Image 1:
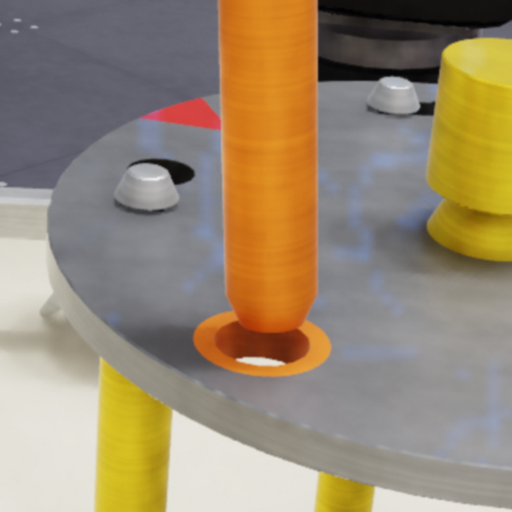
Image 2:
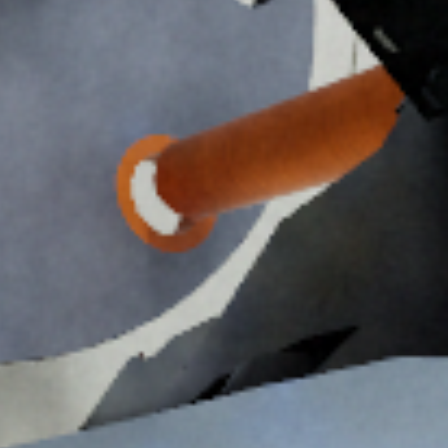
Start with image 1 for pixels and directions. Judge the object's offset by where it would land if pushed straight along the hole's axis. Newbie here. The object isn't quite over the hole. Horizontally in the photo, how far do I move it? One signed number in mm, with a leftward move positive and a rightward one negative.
+1.0 mm
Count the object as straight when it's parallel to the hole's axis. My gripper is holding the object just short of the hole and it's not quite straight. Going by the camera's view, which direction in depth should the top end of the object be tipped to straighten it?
Toward the camera
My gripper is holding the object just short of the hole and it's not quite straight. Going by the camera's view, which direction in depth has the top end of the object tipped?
Away from the camera
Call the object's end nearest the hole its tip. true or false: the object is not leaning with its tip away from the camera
true
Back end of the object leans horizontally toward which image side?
Left
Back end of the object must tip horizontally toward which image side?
Right
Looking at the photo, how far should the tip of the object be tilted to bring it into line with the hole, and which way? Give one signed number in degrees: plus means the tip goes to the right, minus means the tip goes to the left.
-6°
